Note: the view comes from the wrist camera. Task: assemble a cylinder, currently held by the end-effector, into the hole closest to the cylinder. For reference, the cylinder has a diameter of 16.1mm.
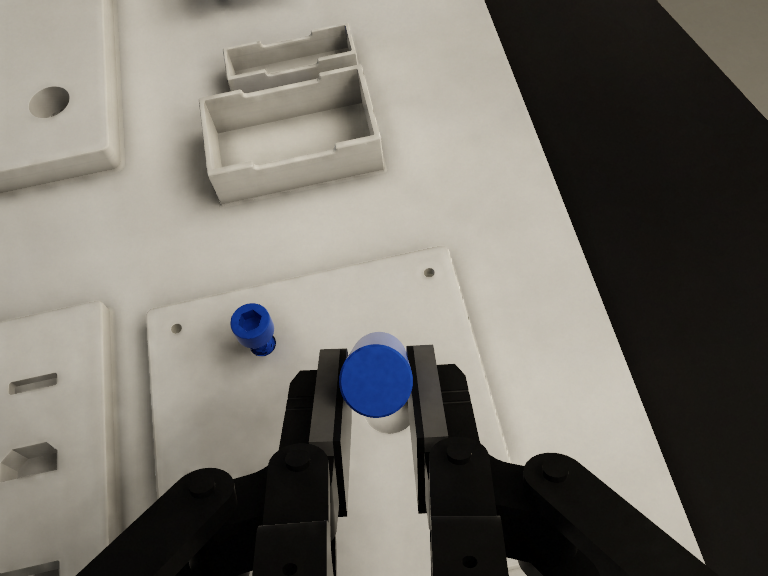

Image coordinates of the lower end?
(379, 360)
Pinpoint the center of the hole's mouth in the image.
(390, 407)
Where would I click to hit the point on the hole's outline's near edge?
(395, 432)
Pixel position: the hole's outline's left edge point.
(363, 412)
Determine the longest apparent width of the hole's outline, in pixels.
53
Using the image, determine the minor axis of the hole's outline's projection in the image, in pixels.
50
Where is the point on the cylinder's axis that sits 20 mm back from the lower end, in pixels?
(377, 367)
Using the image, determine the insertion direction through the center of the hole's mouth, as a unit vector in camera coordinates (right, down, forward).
[0.08, 0.47, 0.88]
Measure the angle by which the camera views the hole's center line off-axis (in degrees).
20
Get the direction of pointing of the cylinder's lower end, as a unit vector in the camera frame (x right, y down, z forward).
[0.01, 0.00, 1.00]
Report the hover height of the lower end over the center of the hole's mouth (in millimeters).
36
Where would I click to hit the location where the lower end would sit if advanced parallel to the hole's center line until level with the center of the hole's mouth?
(388, 403)
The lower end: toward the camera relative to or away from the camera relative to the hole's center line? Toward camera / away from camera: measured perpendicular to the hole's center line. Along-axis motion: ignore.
Away
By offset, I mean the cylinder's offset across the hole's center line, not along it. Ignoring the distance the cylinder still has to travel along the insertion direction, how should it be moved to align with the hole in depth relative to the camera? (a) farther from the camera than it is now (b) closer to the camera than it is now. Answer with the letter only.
b
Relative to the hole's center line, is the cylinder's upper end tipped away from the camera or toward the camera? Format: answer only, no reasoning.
Toward
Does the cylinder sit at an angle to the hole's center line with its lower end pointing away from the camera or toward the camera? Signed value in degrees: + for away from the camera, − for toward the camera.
28
